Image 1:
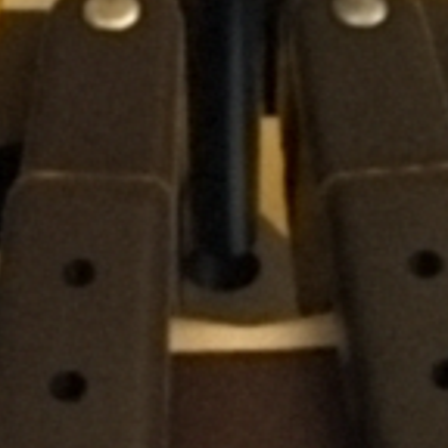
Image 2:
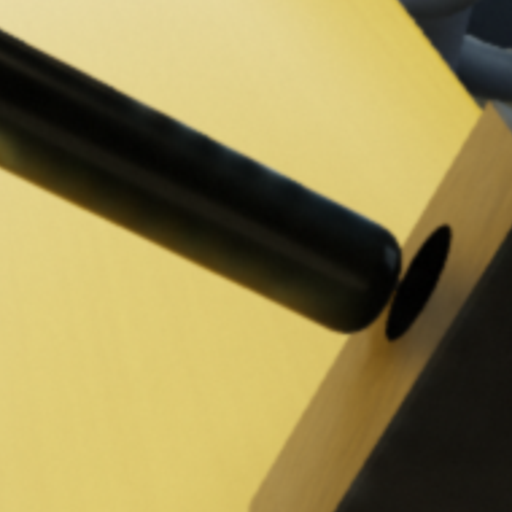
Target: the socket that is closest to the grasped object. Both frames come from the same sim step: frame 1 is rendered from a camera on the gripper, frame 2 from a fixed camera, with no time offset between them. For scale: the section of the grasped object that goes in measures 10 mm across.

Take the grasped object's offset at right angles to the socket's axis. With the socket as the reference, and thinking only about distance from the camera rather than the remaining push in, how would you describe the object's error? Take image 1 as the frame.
Further from the camera than the target

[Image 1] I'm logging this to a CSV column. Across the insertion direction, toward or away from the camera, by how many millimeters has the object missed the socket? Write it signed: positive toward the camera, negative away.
-3.2
